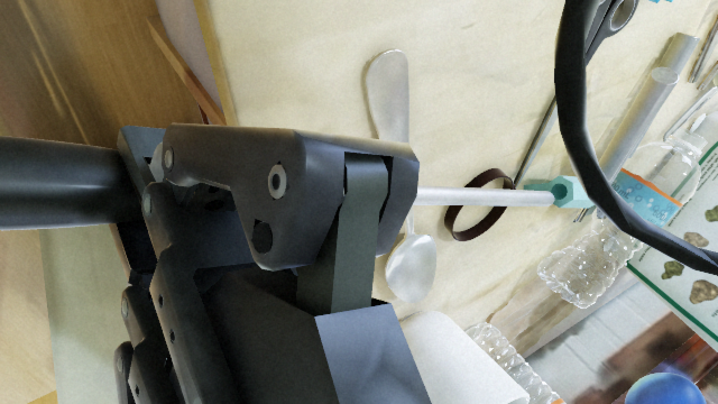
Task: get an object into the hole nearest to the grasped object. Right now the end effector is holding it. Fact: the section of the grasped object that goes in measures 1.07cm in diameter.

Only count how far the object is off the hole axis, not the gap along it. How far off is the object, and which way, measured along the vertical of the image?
6 mm toward the bottom
